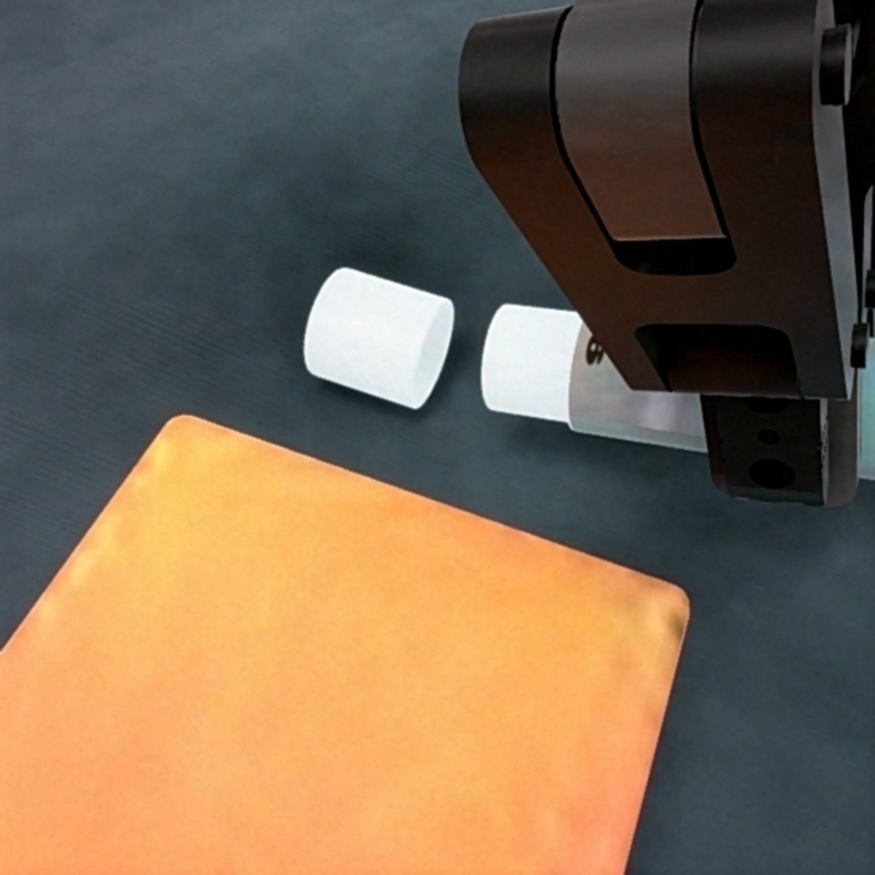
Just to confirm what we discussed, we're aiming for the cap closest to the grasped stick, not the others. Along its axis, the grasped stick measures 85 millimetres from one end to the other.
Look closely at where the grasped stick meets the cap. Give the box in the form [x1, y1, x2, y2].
[330, 180, 630, 480]
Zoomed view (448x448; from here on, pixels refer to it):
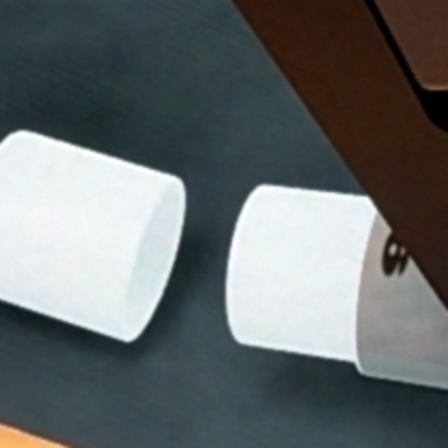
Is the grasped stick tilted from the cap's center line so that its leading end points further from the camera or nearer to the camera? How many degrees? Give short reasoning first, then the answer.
If it were straight, the grasped stick would be seen about 80° from end-on
It's seen about 72° from end-on
Its tail end leans 80 - 72 = 8° nearer to the camera, so its leading end points further from the camera
So: 8° further
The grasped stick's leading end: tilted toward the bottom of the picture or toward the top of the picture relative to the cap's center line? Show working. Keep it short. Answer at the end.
Leading end at x=253, y=264
20 mm back along its center line: x=407, y=286
If it were straight, that would be at x=404, y=312
The difference has a component of 26.1 px toward the top of the picture
At about 8.17 px/mm, that's 26.1 / 8.17 = 3.2 mm
Its tail end leans asin(3.2 / 20) = 9° that way, so its leading end points toward the bottom of the picture
So: Down
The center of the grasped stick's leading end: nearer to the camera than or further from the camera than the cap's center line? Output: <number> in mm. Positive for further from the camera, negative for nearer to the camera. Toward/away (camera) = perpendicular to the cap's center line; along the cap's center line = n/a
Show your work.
Leading end at x=253, y=264, cap at x=154, y=260
Gap along the axis ≈ 15.5 mm
Pushed straight in, it lands at x=141, y=229
Its miss has a component of 21.6 px nearer to the camera
Scale that way ≈ 1.81 px/mm
Offset = 21.6 / 1.81 = 11.9 mm
So: -11.9
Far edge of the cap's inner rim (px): x=170, y=265
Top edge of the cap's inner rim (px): x=176, y=189
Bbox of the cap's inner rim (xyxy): [125, 189, 181, 331]
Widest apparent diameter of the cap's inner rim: 149 px
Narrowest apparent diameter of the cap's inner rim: 35 px
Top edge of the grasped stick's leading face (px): x=266, y=185
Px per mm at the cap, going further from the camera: 1.7
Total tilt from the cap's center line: 13°
